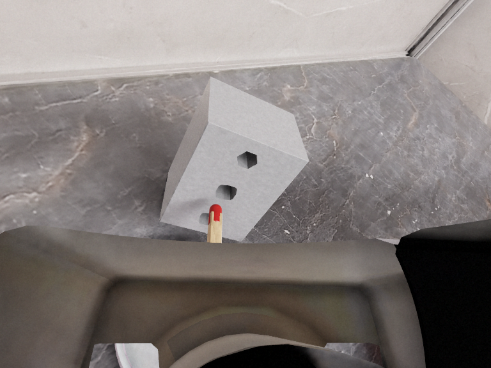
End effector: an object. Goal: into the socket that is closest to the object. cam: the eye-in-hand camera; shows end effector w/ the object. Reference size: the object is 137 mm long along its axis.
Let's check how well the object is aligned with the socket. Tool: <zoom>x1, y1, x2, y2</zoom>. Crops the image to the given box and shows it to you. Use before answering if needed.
<zoom>150, 170, 250, 270</zoom>
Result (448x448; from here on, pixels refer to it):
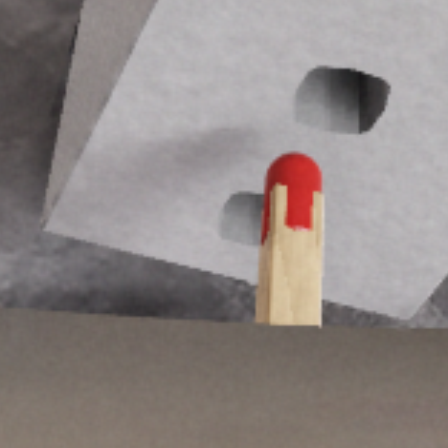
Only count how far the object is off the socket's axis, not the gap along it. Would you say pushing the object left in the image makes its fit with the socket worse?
Yes
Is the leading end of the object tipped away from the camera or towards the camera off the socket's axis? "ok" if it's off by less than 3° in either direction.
ok
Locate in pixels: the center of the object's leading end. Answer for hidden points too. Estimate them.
(294, 158)
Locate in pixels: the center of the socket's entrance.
(340, 101)
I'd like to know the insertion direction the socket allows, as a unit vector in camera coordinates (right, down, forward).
[-0.06, -0.70, 0.71]
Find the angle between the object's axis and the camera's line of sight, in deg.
49.3°
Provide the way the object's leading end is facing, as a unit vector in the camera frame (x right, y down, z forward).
[-0.04, -0.71, 0.71]
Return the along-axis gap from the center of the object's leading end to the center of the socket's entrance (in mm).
10.6 mm
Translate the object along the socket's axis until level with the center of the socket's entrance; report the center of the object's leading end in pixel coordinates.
(295, 99)
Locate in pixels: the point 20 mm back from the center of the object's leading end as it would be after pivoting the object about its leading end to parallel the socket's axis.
(292, 287)
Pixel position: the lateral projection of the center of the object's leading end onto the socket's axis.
(341, 160)
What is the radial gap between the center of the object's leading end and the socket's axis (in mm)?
5.9 mm
